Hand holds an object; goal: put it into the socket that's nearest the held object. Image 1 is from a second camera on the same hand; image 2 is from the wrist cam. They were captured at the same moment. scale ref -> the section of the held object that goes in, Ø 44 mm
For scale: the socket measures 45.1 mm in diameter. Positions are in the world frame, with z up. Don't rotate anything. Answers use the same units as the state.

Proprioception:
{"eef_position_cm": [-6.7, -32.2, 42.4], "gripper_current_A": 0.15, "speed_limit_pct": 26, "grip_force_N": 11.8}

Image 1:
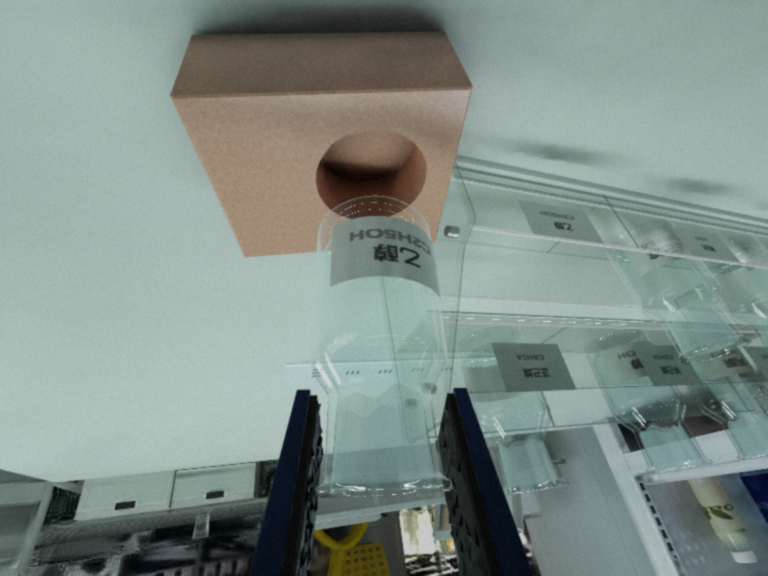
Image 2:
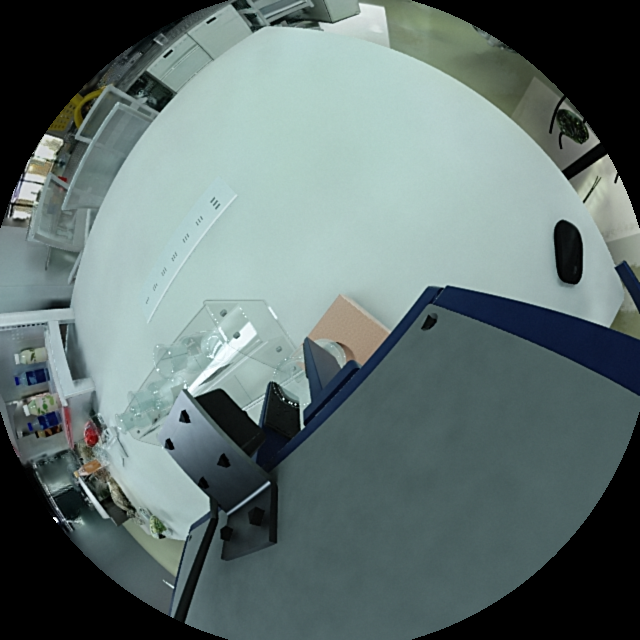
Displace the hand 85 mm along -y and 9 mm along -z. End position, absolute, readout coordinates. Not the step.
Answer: [-6.7, -40.7, 41.5]

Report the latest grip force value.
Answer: 11.8 N
